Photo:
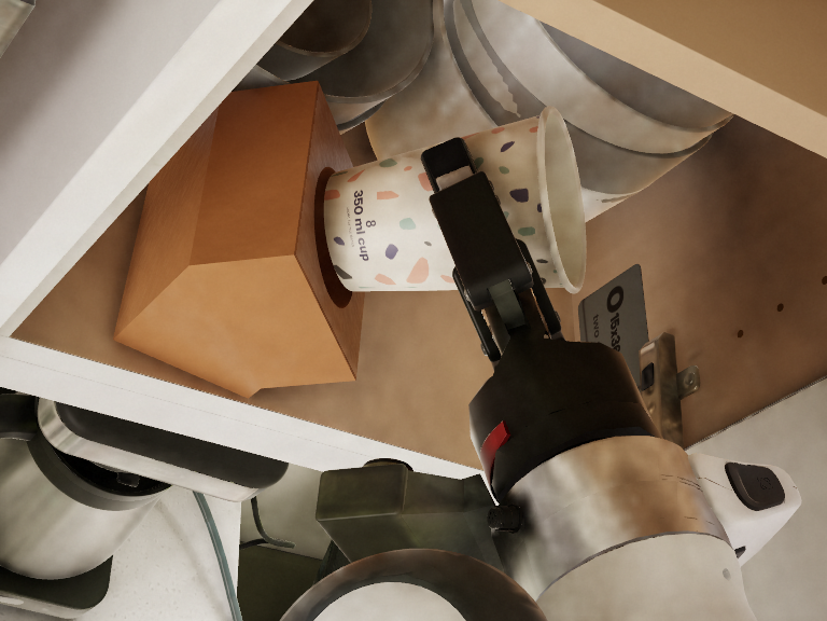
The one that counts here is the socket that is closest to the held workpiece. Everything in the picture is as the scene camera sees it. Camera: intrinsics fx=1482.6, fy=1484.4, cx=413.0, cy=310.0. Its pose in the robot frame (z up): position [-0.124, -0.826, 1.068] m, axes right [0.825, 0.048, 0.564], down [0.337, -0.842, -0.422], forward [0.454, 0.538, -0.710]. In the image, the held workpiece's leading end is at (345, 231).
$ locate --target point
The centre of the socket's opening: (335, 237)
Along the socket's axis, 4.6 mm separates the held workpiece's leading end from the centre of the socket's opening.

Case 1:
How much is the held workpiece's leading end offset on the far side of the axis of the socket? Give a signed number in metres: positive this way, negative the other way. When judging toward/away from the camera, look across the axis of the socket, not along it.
0.0026

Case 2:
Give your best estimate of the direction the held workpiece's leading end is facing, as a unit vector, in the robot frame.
[-0.61, 0.01, -0.79]

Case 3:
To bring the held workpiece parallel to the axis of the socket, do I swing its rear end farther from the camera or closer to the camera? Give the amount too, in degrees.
Farther, 4 degrees

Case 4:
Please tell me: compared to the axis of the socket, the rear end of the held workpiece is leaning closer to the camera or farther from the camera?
Closer

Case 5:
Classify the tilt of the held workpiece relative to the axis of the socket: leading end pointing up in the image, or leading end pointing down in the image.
Down

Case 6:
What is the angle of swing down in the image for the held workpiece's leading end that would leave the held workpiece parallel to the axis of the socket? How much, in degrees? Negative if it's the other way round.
-2

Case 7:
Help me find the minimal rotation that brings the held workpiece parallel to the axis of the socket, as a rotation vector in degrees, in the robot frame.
[0, 4, 0]

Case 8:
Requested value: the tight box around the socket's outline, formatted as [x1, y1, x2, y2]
[314, 166, 355, 307]

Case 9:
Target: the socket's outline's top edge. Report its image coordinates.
(328, 166)

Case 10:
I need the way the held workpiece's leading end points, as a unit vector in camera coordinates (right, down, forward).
[-0.95, 0.12, 0.29]

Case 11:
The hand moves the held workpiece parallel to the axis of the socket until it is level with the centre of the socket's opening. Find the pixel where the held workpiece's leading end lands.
(336, 232)

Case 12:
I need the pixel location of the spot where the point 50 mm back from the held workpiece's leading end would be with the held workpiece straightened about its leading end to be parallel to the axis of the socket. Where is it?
(444, 221)
